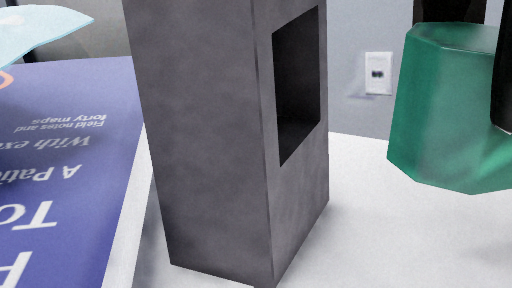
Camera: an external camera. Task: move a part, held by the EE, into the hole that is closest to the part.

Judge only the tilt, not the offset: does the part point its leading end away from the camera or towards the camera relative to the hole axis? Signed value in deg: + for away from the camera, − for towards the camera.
-1
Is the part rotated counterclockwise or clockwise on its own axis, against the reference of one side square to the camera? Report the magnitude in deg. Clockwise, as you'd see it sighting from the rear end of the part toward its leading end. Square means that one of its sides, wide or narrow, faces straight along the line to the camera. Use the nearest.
19 degrees counterclockwise
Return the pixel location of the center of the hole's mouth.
(299, 83)
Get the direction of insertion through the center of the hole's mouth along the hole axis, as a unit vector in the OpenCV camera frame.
[-0.90, -0.12, 0.41]
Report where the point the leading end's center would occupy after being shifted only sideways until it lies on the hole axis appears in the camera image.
(398, 91)
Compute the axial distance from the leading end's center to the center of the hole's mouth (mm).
32.2
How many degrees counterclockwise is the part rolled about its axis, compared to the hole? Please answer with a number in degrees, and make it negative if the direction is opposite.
-3
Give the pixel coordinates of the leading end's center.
(400, 92)
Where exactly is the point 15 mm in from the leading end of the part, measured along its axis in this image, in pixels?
(450, 100)
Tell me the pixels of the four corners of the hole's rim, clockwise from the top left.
(271, 33), (318, 3), (320, 120), (279, 168)
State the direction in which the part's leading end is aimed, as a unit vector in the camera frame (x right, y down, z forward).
[-0.90, -0.22, 0.38]
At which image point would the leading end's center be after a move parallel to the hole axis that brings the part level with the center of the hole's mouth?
(302, 84)
